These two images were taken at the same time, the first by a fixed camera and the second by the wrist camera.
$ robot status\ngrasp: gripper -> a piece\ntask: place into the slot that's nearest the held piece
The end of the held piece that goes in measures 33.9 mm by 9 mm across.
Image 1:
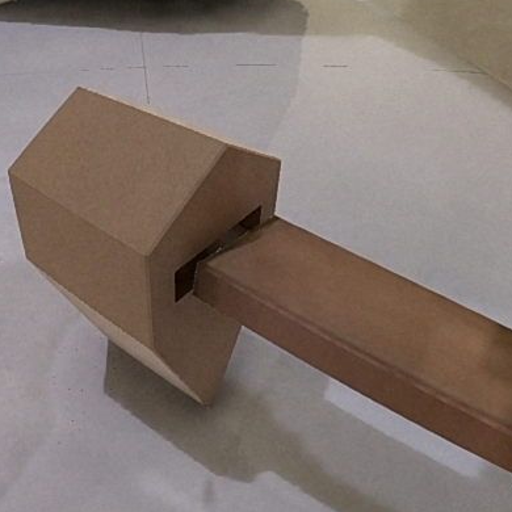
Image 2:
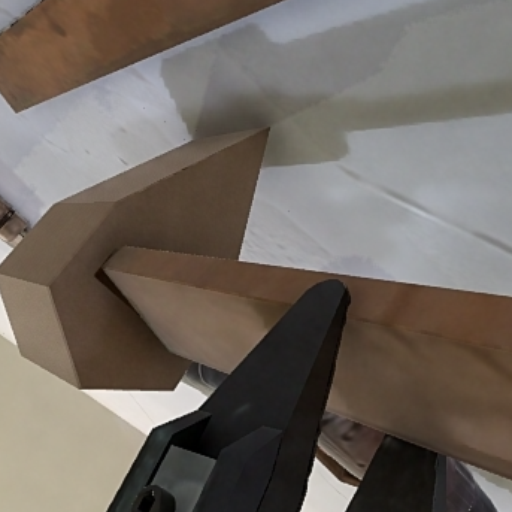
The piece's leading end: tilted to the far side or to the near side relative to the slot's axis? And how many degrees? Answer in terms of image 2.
Near side, 1°

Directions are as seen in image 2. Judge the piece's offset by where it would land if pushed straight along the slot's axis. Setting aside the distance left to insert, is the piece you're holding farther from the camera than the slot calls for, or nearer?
Nearer

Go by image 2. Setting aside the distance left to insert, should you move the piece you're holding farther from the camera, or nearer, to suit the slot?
Farther

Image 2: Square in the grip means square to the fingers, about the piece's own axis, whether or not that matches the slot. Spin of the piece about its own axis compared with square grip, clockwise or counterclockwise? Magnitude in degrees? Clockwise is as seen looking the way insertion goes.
Clockwise, 9°

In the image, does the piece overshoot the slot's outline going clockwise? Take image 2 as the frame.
Yes.

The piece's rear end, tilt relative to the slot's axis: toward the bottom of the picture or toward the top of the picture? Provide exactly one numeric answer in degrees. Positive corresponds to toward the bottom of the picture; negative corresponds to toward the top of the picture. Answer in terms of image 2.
1

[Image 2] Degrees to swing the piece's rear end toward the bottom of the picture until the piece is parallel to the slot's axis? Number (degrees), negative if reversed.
-1
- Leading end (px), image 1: (234,250)
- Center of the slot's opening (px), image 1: (221,250)
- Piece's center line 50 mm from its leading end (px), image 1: (418,346)
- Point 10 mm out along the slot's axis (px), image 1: (254,268)
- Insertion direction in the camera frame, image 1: [-0.80, -0.37, 0.47]
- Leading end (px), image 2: (146,299)
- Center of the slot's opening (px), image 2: (146,298)
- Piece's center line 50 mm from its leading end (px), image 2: (256,327)
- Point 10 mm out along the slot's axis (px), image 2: (163,302)
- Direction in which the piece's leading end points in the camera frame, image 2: [-0.63, 0.04, 0.78]
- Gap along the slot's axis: 3 mm
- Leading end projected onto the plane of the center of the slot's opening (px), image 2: (141,298)
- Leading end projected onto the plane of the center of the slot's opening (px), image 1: (224,245)
